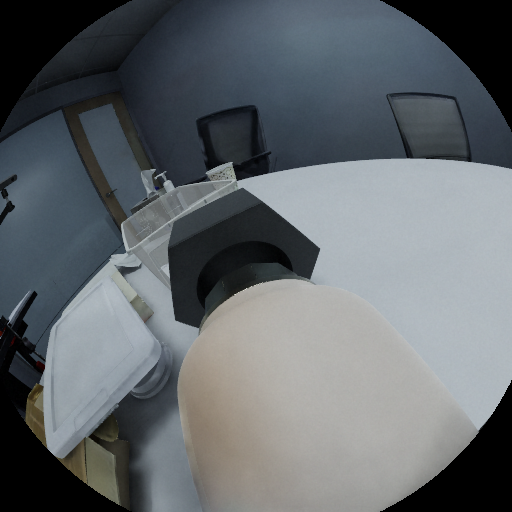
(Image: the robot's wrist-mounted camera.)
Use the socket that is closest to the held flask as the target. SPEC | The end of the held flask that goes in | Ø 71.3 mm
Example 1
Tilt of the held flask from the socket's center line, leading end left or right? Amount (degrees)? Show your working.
Leading end at (255, 305)
50 mm back along its center line: (291, 382)
If it were straight, that would be at (290, 382)
The difference has a component of 0.3 px right
At about 2.41 px/mm, that's 0.3 / 2.41 = 0.1 mm
Its back end leans asin(0.1 / 50) = 0° that way
=> 0°

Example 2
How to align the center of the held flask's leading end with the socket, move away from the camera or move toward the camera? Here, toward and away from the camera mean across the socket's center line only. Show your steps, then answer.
Leading end at (255, 305), socket at (247, 287)
Gap along the axis ≈ 31.2 mm
Pushed straight in, it lands at (242, 275)
Its miss has a component of 12.8 px toward the camera
Scale that way ≈ 1.08 px/mm
Offset = 12.8 / 1.08 = 11.9 mm
=> away
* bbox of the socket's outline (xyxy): [196, 241, 293, 321]
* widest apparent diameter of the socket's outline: 100 px
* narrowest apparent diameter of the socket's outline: 76 px
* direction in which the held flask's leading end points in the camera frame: [-0.30, -0.48, 0.82]
